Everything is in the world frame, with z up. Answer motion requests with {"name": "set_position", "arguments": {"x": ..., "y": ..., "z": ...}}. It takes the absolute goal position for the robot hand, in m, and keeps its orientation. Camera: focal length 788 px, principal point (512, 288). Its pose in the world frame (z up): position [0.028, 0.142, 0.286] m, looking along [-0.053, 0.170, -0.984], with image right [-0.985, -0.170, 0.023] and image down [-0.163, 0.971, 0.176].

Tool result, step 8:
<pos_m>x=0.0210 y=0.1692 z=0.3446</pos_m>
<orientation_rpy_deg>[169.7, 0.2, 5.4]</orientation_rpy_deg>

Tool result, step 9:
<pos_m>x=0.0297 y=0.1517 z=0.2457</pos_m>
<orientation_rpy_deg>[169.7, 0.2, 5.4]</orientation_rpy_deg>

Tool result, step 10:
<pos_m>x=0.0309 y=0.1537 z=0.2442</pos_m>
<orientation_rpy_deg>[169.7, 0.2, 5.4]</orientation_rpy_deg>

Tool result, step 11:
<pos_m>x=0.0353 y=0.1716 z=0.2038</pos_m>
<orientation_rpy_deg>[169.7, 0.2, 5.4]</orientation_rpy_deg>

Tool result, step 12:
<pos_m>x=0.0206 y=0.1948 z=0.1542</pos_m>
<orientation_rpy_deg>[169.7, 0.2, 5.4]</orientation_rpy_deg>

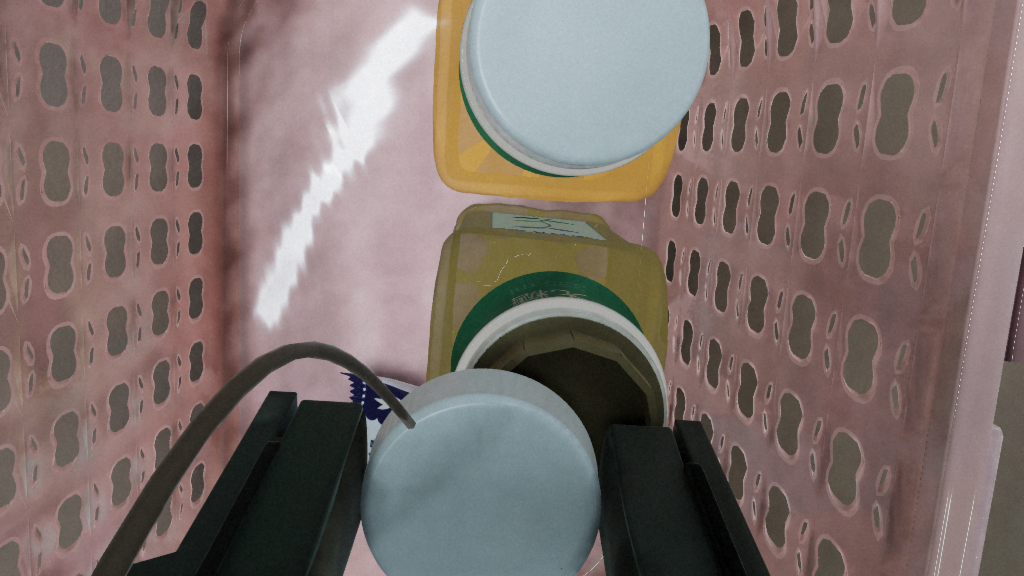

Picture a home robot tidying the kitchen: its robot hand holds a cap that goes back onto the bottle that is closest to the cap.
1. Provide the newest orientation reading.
[169.7, 0.2, 5.4]
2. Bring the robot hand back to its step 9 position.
{"name": "set_position", "arguments": {"x": 0.0297, "y": 0.1517, "z": 0.2457}}
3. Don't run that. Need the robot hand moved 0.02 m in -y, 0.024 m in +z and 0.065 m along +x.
{"name": "set_position", "arguments": {"x": 0.0856, "y": 0.1748, "z": 0.1782}}
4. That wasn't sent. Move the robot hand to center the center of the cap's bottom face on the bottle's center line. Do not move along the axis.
{"name": "set_position", "arguments": {"x": 0.0074, "y": 0.1859, "z": 0.1542}}
